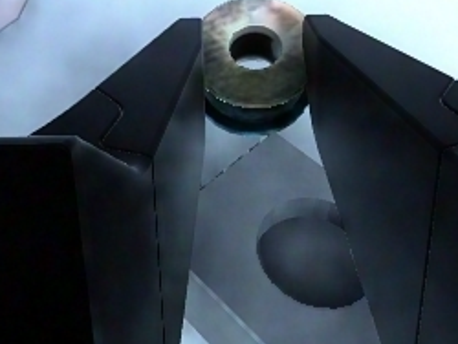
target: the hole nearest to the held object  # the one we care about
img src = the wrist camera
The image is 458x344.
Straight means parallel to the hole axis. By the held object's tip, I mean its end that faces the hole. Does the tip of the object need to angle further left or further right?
Further left
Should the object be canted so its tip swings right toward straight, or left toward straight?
Left
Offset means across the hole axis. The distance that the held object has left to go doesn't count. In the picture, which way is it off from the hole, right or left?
left
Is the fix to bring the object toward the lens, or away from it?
Toward the lens, 8.0 mm.
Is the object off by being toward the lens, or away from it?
Away from the lens, 8.0 mm.
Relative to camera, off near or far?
Far
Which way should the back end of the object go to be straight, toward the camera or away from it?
Away from the camera, by 18.1°.
